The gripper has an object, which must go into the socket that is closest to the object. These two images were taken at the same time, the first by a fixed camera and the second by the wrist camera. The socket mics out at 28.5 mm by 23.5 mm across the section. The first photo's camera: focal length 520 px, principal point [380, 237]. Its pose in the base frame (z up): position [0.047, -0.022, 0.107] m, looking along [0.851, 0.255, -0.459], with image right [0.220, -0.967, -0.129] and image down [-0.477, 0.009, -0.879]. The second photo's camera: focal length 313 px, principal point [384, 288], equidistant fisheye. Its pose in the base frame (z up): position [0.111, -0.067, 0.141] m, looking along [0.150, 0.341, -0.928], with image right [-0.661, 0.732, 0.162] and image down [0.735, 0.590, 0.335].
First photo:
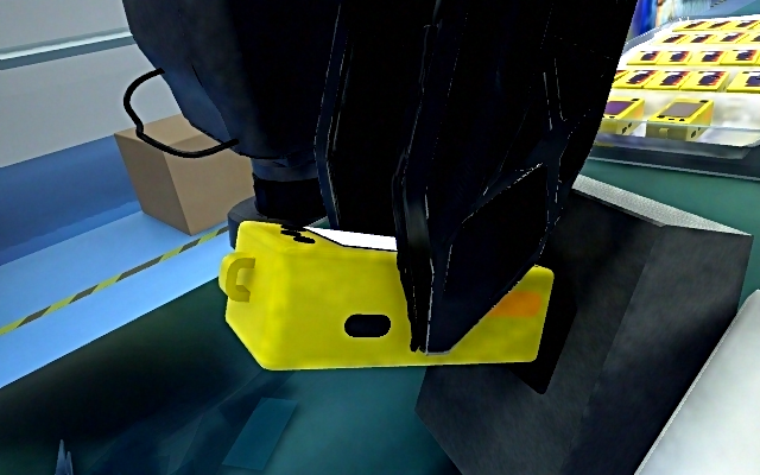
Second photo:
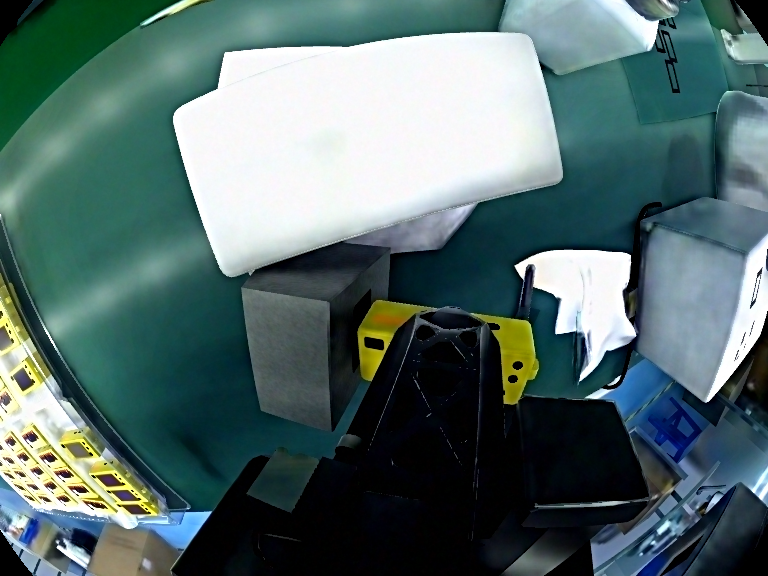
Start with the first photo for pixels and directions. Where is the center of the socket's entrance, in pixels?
[516, 320]

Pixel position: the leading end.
[507, 300]

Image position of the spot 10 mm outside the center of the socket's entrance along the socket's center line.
[483, 320]

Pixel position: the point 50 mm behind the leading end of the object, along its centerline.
[305, 290]

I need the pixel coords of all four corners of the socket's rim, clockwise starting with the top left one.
[493, 250], [579, 303], [542, 400], [466, 332]

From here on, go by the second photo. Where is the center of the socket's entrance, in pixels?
[362, 329]

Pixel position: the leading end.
[366, 339]

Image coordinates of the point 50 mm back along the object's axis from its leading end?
[497, 360]

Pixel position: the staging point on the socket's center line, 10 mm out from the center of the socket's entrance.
[386, 333]

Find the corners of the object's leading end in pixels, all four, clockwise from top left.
[373, 298], [375, 347], [360, 379], [355, 328]

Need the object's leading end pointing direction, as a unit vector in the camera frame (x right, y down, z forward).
[-0.96, -0.13, 0.25]

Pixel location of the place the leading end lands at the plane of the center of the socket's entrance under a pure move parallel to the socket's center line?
[358, 338]

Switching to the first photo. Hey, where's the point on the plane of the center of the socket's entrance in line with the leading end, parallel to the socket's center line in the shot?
[517, 300]

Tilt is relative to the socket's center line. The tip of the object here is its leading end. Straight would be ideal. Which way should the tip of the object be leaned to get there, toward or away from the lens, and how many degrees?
Toward the lens, 2°

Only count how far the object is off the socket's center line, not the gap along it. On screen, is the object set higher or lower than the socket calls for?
higher

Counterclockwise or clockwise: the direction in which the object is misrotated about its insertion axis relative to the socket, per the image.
counterclockwise

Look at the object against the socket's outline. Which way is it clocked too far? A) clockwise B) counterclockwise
B

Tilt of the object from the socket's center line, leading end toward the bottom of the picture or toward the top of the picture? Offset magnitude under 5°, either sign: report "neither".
neither

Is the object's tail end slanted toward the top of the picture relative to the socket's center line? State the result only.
yes

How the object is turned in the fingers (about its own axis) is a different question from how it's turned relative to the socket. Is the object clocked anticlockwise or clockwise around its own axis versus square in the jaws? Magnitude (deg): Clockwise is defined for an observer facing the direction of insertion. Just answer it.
anticlockwise, 7°

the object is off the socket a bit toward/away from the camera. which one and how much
toward, 0.8 mm
